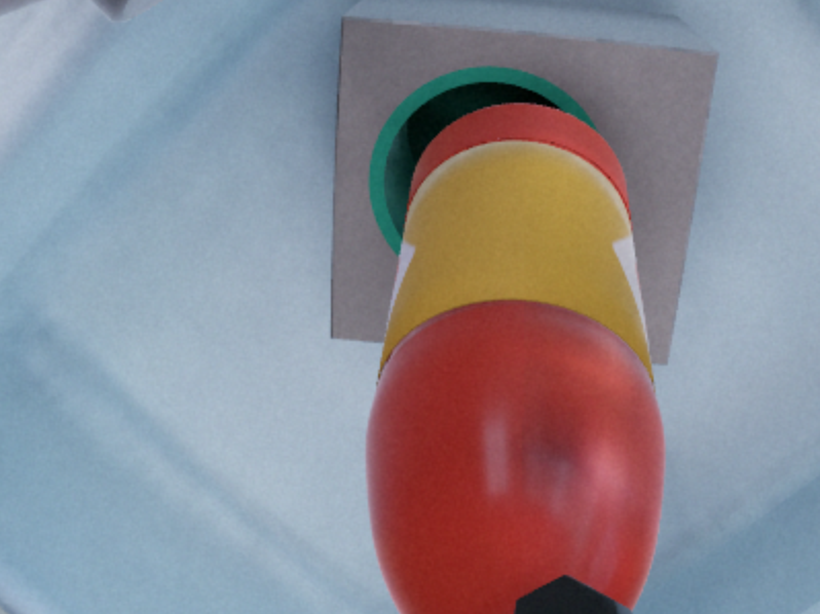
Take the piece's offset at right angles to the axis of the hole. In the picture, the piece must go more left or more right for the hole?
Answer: More left

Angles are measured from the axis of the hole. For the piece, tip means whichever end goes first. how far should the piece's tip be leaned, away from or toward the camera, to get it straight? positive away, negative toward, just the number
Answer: +13°
